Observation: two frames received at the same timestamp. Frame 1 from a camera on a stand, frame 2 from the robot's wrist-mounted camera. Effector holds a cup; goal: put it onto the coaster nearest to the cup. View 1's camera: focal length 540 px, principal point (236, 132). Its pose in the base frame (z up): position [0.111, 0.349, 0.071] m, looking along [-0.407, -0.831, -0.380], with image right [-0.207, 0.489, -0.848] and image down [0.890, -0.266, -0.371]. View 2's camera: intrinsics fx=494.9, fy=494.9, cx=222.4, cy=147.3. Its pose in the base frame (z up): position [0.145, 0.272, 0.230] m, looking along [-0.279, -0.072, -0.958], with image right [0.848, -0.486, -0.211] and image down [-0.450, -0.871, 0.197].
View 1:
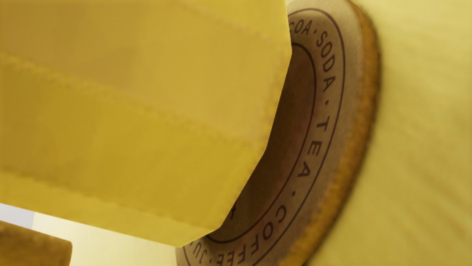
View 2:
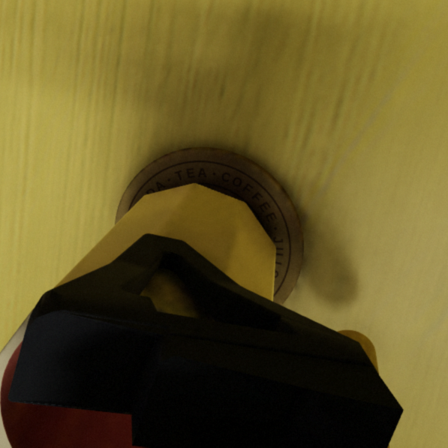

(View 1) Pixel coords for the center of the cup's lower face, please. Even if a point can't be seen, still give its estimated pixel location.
(222, 116)

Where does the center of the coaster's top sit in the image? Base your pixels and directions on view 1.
(249, 139)

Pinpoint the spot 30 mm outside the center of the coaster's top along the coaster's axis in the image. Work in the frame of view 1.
(158, 100)

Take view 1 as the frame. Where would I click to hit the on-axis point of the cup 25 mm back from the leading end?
(144, 87)

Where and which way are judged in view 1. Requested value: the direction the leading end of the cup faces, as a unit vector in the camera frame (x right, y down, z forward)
[0.88, 0.32, 0.35]

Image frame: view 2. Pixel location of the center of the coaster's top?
(204, 244)

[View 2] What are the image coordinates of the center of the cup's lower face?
(194, 262)

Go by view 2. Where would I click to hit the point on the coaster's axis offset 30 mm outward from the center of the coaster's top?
(187, 270)

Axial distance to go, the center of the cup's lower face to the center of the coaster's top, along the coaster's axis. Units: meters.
0.0087 m

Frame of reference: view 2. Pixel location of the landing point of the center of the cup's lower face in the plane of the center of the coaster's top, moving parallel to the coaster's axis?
(199, 254)

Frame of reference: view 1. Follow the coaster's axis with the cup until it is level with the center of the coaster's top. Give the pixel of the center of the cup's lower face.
(247, 126)

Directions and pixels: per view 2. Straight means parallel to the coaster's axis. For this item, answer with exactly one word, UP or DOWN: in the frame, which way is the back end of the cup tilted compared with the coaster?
DOWN

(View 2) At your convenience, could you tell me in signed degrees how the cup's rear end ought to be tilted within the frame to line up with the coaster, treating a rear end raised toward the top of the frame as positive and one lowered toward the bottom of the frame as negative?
+2°

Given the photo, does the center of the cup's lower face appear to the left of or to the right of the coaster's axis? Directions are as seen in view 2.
Left

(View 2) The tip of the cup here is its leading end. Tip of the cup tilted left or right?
Left

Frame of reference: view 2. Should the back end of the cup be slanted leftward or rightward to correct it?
It should be slanted leftward.

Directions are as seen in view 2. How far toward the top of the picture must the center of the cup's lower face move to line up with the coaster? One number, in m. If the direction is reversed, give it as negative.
+0.0058
